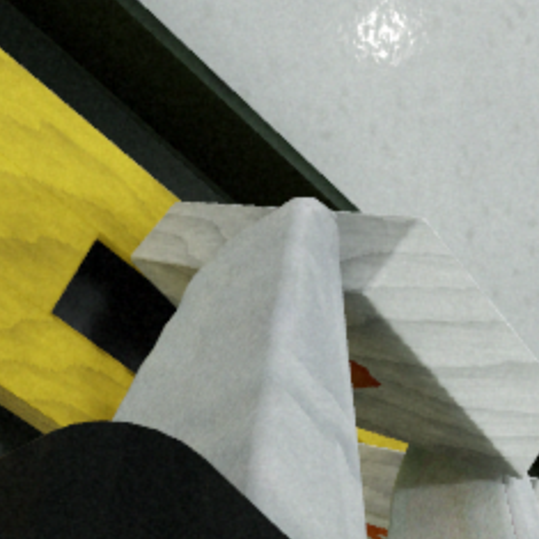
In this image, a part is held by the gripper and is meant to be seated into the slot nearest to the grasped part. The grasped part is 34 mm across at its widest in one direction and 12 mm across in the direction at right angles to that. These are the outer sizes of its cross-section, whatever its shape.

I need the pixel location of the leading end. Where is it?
(222, 302)
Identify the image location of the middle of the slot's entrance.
(160, 338)
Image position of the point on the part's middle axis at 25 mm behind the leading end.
(317, 321)
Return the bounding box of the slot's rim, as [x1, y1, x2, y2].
[50, 234, 259, 435]
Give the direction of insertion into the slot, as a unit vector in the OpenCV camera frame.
[-0.57, -0.01, 0.82]
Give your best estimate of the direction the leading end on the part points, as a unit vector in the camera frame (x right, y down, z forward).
[-0.53, -0.08, 0.85]
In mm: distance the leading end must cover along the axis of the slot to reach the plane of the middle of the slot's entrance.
9.0 mm
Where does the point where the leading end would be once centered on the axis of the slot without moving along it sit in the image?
(191, 341)
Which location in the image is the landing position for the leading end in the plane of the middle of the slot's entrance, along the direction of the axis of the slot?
(191, 300)
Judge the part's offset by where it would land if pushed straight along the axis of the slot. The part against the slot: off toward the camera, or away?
away
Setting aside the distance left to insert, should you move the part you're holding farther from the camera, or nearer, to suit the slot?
Nearer
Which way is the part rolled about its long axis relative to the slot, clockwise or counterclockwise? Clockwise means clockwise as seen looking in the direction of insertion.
clockwise
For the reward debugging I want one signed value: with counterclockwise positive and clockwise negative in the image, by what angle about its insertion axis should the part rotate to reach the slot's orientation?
7°
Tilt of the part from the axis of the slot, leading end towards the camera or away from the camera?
away
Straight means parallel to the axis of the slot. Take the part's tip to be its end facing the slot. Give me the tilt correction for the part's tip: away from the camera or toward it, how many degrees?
Toward the camera, 3°
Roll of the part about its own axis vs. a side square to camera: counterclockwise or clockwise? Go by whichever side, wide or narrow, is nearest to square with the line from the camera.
clockwise
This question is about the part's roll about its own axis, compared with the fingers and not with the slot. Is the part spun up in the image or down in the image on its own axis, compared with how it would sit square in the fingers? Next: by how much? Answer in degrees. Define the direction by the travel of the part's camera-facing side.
0 deg
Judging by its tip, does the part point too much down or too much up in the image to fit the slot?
up
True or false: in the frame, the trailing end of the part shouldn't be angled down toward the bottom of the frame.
True
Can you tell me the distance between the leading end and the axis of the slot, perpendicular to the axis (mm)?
8.1
